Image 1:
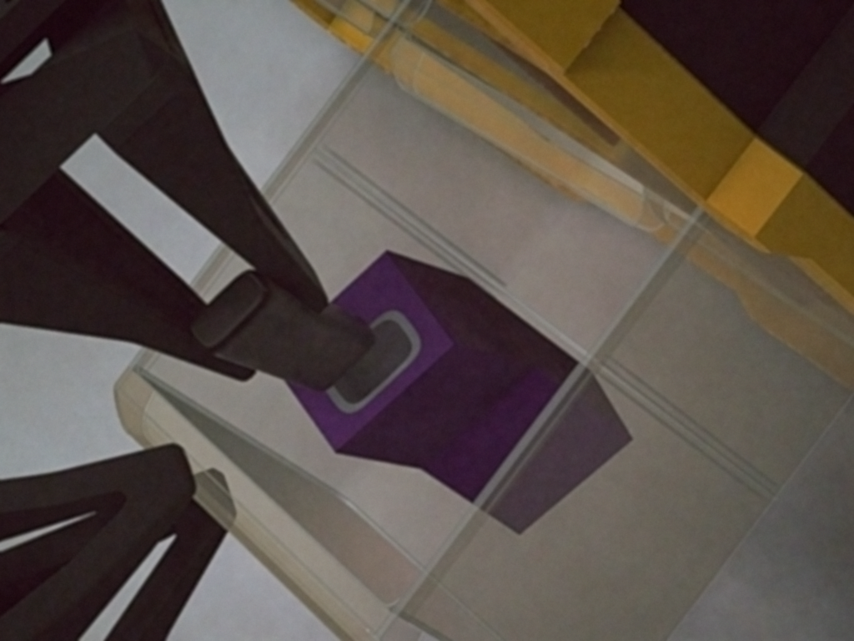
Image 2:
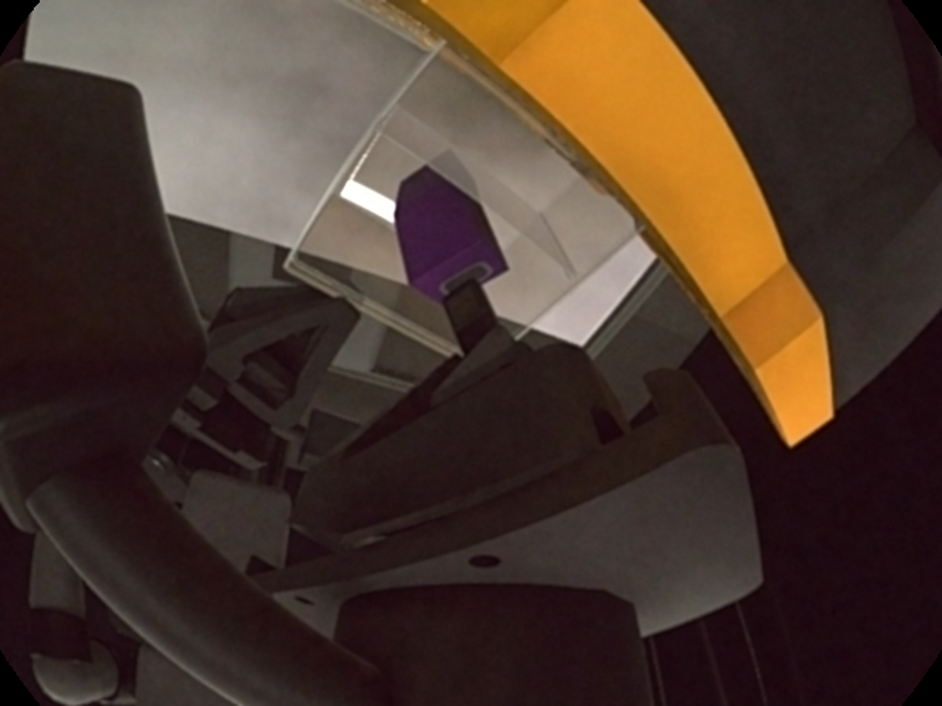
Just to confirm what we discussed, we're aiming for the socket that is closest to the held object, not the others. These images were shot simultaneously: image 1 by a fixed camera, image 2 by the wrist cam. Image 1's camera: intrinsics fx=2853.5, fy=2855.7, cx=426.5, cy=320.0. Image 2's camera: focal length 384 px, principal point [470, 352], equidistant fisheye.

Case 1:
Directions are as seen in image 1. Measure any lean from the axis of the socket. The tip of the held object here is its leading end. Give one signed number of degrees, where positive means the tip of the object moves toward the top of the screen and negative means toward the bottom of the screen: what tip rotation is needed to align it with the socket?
3.1
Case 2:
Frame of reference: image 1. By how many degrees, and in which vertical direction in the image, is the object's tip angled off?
3.1° down
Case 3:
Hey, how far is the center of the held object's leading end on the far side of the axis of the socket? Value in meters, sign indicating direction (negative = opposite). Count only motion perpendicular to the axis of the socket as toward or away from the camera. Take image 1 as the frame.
0.0044
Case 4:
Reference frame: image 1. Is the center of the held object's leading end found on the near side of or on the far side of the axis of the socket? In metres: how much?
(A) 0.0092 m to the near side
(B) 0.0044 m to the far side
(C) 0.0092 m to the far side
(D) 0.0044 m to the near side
B
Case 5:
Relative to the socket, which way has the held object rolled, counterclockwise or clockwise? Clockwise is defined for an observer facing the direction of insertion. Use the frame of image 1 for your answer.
Counterclockwise
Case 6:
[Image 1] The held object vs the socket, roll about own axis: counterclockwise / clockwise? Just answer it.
Counterclockwise
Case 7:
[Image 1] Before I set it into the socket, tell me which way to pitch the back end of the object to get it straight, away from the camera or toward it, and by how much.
Away from the camera by 4.2°
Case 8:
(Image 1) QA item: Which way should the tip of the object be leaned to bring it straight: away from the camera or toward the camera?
The tip should be leaned 4.2° toward the camera.
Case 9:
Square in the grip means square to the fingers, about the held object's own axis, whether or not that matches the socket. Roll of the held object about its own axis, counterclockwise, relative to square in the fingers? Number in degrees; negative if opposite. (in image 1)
0.3
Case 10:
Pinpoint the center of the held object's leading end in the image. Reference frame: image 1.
[340, 355]
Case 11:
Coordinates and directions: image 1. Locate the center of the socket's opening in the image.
[371, 361]
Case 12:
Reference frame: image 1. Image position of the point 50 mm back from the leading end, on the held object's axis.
[245, 316]
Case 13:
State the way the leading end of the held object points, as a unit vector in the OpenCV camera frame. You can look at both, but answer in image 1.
[0.34, 0.16, 0.93]
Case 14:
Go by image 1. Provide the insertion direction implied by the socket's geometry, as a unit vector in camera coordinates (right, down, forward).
[0.42, 0.12, 0.90]
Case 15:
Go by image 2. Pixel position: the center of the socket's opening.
[465, 279]
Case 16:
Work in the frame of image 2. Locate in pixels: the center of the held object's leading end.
[459, 290]
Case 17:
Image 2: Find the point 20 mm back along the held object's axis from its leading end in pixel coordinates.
[477, 329]
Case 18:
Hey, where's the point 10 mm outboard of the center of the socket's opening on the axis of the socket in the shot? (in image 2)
[472, 298]
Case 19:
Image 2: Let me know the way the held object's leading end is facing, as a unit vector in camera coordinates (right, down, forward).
[-0.35, -0.84, 0.41]
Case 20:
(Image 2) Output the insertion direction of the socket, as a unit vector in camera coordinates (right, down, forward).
[-0.27, -0.87, 0.40]
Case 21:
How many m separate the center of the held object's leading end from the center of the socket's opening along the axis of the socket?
0.0058 m
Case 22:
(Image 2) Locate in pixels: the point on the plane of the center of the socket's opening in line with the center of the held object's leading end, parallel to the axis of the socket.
[456, 279]
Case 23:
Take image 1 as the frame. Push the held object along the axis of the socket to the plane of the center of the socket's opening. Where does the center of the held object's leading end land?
[352, 358]
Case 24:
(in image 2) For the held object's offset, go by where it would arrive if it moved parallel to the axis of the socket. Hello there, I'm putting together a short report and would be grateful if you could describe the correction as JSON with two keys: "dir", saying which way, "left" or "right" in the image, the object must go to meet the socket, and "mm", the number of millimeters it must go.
{"dir": "right", "mm": 3.8}
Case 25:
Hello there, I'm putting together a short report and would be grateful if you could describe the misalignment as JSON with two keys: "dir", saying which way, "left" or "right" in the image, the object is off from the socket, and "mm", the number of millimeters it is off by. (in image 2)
{"dir": "left", "mm": 3.8}
